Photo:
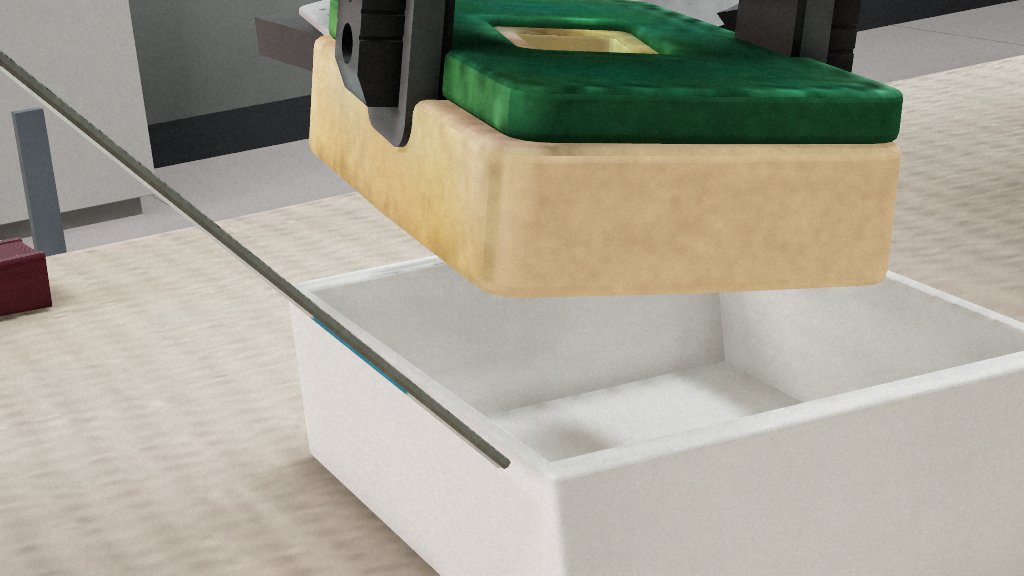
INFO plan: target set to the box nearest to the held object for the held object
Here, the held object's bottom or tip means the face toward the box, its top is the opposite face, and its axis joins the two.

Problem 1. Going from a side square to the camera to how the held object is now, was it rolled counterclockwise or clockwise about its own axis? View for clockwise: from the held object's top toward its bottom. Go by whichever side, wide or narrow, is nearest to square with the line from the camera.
counterclockwise
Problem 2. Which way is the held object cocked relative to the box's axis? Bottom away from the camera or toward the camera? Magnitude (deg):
toward, 1°
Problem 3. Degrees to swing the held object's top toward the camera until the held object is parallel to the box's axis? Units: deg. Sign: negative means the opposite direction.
1
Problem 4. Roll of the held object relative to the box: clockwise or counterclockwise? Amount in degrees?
clockwise, 1°
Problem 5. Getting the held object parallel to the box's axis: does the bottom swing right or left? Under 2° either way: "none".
right
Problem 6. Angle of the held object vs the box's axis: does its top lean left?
no
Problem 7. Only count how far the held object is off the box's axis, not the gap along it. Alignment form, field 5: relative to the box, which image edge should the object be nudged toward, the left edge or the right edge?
Right edge
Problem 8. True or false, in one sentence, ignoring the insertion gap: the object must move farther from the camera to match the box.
True, it must move farther from the camera.
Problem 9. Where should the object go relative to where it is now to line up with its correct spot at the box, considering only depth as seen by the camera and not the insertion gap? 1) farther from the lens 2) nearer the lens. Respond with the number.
1
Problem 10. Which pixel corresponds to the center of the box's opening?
(641, 311)
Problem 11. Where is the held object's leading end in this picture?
(574, 212)
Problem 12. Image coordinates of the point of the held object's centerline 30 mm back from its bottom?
(588, 35)
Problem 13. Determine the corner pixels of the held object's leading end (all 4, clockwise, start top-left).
(289, 145), (636, 148), (925, 293), (487, 301)
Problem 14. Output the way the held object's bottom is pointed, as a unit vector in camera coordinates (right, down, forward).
[-0.07, 0.97, 0.24]
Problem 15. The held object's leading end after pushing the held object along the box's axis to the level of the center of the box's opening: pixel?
(586, 323)
